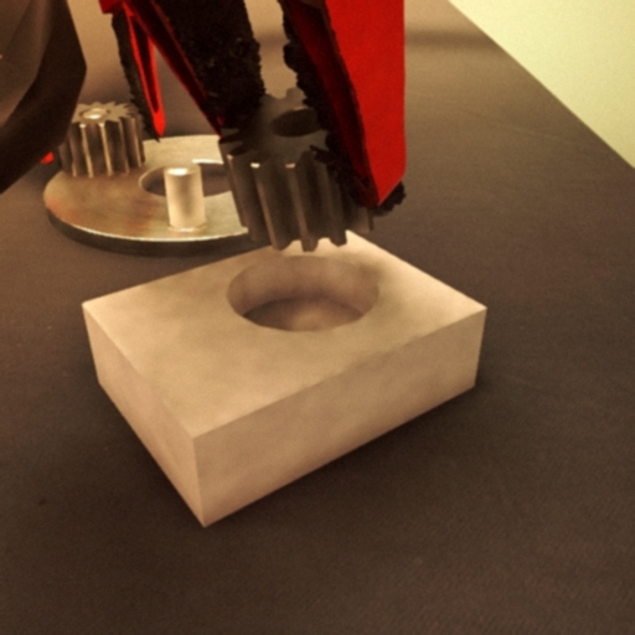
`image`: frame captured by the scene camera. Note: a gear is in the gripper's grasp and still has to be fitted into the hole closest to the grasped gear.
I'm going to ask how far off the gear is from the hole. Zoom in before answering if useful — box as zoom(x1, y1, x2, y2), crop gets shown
zoom(140, 60, 470, 390)
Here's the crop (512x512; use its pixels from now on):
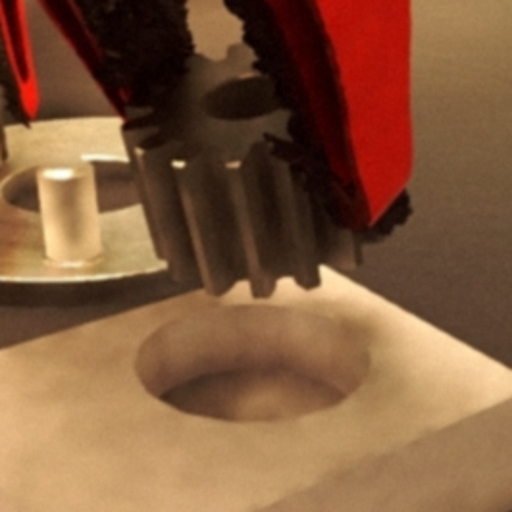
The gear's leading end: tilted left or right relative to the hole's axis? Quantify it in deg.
Right, 9°
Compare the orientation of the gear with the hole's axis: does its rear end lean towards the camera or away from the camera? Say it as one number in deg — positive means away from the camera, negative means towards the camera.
-10
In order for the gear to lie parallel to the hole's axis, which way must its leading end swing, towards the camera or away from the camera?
Towards
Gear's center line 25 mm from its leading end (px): (248, 96)
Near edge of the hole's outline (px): (251, 422)
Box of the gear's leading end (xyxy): [156, 164, 392, 301]
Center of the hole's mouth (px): (252, 357)
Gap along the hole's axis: 24 mm
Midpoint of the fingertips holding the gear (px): (284, 174)
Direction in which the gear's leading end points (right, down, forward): [0.16, 0.73, 0.67]
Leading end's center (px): (273, 226)
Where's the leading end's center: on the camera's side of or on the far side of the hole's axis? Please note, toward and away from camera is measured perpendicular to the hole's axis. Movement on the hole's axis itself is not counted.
Far side
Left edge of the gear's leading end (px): (155, 243)
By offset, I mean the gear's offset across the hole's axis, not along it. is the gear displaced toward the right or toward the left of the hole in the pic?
toward the right
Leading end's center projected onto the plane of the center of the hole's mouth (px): (273, 345)
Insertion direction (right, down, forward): [0.00, 0.85, 0.53]
